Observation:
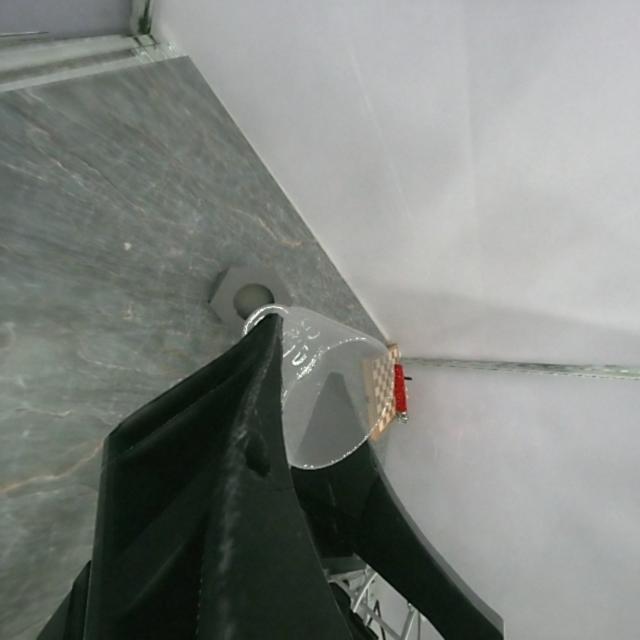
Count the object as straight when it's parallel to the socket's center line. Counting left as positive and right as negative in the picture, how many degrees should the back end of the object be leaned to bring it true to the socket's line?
6°

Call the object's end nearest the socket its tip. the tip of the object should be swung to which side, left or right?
right

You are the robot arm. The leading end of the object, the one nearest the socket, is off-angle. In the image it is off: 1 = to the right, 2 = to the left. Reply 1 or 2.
2

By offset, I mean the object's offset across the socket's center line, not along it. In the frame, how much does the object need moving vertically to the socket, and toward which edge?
5.2 mm, toward the top edge

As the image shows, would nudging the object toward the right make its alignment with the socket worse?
Yes

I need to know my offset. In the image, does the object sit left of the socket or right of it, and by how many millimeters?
Right of it, 3.7 mm

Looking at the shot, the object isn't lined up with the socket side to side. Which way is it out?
Right
